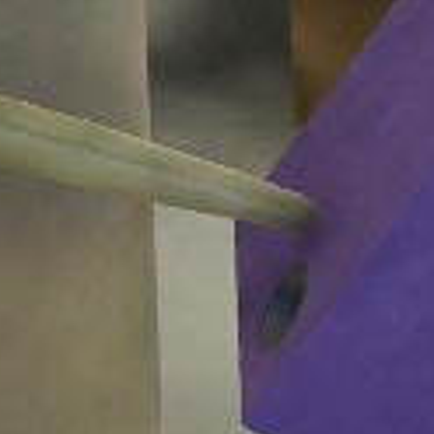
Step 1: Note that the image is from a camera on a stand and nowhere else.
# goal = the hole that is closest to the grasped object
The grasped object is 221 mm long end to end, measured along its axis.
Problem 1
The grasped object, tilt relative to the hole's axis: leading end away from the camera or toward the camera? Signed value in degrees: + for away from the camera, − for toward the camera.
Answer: -2

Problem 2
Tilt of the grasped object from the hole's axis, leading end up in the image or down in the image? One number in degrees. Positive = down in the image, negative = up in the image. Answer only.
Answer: -11

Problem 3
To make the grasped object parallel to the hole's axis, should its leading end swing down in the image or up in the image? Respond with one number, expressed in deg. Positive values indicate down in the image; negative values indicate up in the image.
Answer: 11
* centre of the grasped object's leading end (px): [310, 215]
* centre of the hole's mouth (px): [283, 307]
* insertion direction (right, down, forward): [0.80, 0.44, 0.40]
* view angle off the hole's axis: 71°
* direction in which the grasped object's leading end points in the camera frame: [0.88, 0.27, 0.38]
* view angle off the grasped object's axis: 73°
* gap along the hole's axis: 1.2 mm
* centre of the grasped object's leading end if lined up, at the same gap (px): [268, 300]
